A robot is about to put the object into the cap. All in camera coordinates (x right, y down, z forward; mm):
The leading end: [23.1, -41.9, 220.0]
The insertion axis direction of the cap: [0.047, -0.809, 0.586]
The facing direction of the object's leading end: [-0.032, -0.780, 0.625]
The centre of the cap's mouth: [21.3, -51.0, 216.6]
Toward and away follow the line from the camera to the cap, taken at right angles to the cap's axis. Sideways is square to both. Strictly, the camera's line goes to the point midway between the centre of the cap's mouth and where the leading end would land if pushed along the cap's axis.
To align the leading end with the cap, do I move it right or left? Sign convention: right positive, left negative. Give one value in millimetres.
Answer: -1.2
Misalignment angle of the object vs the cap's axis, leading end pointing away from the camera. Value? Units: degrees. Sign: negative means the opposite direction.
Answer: +2.3
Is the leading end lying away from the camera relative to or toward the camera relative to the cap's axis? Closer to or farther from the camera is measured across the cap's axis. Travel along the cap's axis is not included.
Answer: away
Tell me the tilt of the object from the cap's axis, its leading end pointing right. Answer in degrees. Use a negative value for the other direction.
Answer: -4.8
